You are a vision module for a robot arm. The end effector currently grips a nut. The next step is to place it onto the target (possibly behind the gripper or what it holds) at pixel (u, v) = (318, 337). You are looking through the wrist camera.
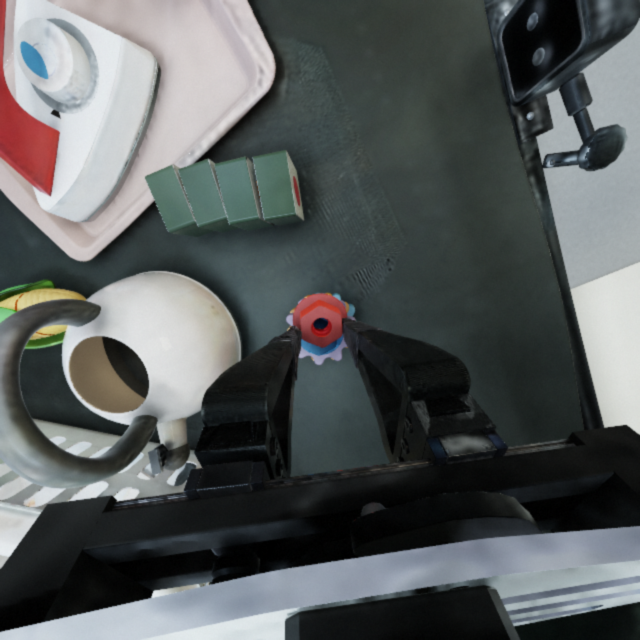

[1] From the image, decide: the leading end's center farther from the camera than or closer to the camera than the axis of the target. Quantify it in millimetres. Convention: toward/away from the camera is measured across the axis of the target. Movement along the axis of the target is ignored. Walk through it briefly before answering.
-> Leading end at (320,319), target at (318,337)
Gap along the axis ≈ 5.7 mm
Pushed straight on, it lands at (320,317)
Its miss has a component of 19.7 px closer to the camera
Scale that way ≈ 1.45 px/mm
Offset = 19.7 / 1.45 = 13.6 mm
Answer: Closer, 13.6 mm

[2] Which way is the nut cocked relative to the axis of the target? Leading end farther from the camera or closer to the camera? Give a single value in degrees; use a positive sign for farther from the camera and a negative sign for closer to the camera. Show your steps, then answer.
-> Leading end at (320,319)
10 mm back along its center line: (321,325)
If it were straight, that would be at (318,323)
The difference has a component of 1.5 px farther from the camera
At about 1.61 px/mm, that's 1.5 / 1.61 = 0.9 mm
Its tail end leans asin(0.9 / 10) = 5° that way, so its leading end points closer to the camera
Answer: -5

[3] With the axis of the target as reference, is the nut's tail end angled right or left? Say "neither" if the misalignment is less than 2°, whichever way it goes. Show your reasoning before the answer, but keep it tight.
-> Leading end at (320,319)
10 mm back along its center line: (321,325)
If it were straight, that would be at (318,323)
The difference has a component of 3.1 px right
At about 1.68 px/mm, that's 3.1 / 1.68 = 1.8 mm
Its tail end leans asin(1.8 / 10) = 10° that way, so its leading end points left
Answer: Right

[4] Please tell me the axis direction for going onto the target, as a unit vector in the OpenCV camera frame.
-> [0.08, -0.24, 0.97]

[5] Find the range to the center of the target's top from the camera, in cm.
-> 16.6 cm
